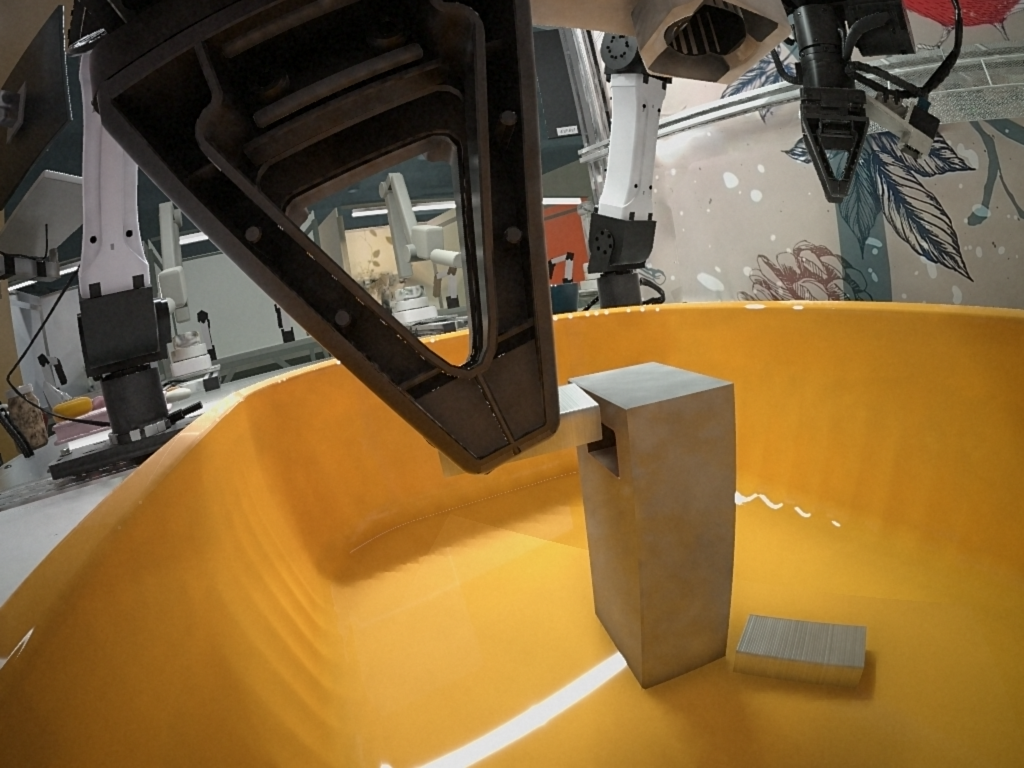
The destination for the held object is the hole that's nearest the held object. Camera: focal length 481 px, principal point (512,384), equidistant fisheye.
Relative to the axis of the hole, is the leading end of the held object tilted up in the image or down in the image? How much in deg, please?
Up, 1°
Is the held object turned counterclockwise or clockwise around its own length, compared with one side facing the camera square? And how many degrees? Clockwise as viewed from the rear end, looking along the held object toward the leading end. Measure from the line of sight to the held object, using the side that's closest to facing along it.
Clockwise, 25°
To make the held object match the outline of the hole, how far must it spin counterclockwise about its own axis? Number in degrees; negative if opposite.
8
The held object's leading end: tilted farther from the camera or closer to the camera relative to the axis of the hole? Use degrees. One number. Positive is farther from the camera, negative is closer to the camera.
-1
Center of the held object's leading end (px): (587,409)
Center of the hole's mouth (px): (600,443)
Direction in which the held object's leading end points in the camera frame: [0.96, -0.21, 0.16]
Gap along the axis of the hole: 1 mm
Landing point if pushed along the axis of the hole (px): (593,407)
